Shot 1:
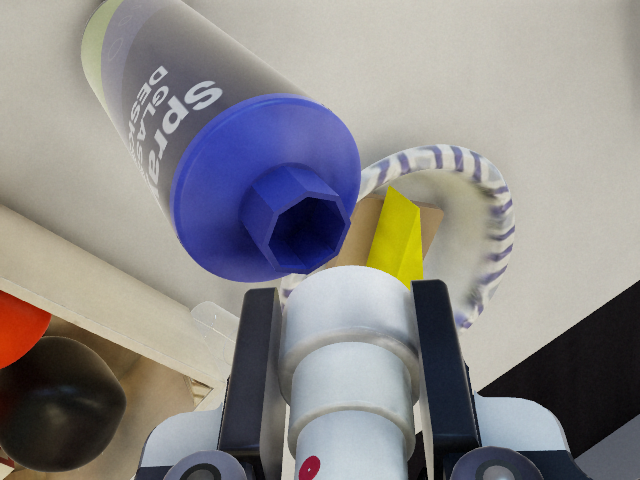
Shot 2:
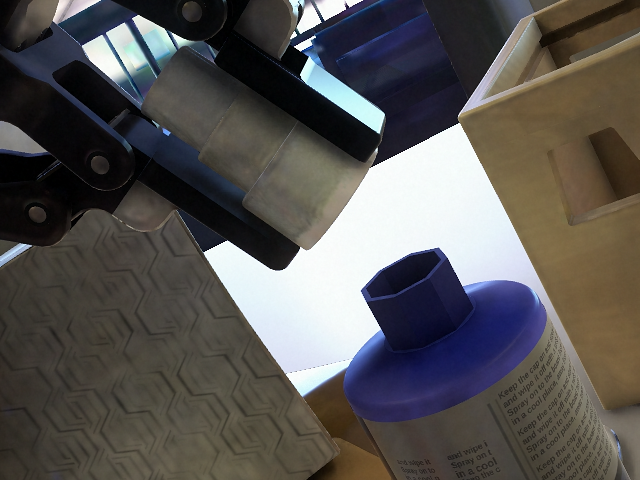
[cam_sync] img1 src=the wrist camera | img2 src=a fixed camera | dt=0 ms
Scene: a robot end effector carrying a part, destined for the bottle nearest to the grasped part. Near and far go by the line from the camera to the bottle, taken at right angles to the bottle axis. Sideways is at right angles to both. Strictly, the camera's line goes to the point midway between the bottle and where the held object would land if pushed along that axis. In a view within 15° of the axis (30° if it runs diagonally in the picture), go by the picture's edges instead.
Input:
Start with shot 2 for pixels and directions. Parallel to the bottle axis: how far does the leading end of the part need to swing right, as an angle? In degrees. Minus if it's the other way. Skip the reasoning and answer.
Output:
-27

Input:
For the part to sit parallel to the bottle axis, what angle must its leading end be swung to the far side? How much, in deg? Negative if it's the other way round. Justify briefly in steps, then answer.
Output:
If it were straight, the part would be seen about 76° from end-on
It's seen about 84° from end-on
Its rear end leans 84 - 76 = 8° to the far side, so its leading end points to the near side
So: 8

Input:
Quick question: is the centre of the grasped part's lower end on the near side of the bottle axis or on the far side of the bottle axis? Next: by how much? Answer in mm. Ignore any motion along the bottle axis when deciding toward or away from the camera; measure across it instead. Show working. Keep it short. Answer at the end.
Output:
Shot 2: leading end at (342,199), bottle at (403,273)
Shot 1: leading end at (350,318), bottle at (308,234)
Let g be the gap along the axis, d the offset away from shot 2's camera, and s the offset to the right in shot 2
s ≈ -4.0 mm
In shot 2 it looks 20.4 mm out along the axis: 0.95 g + 0.32 d = 20.4
In shot 1 it looks 18.2 mm out along the axis: 0.64 g - 0.75 d + 0.18 s = 18.2
Solving: g = 23.3 mm, d = -5.4 mm
So: Near side, 5.4 mm
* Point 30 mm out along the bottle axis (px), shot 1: (376,308)
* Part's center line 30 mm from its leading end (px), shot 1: (353,442)
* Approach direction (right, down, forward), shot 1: [-0.44, -0.48, 0.76]
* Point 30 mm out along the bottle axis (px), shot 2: (342,160)
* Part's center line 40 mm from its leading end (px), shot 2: (189,94)
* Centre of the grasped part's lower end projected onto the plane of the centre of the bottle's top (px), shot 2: (391,288)
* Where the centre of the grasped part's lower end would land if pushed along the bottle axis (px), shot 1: (301,260)
